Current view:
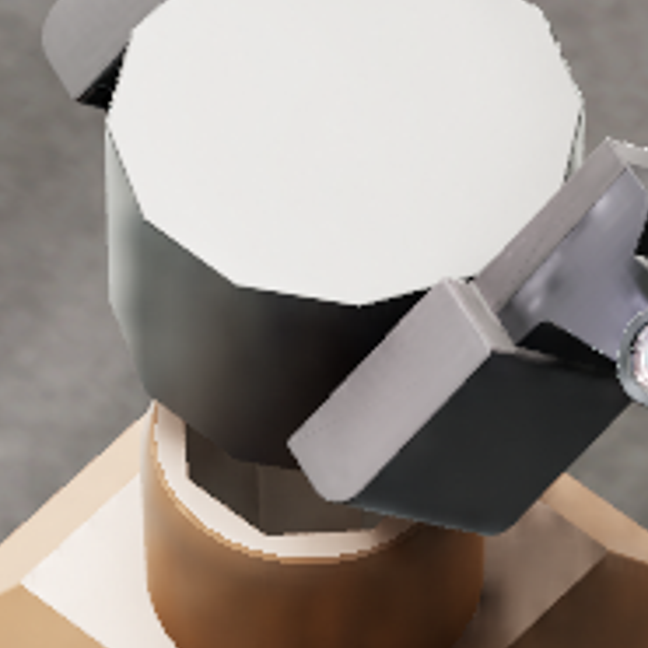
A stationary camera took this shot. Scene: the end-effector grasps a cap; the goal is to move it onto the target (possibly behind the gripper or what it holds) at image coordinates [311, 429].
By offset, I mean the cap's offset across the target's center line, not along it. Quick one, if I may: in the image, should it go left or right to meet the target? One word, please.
left
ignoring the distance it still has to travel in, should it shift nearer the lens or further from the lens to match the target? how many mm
nearer the lens, 9.8 mm
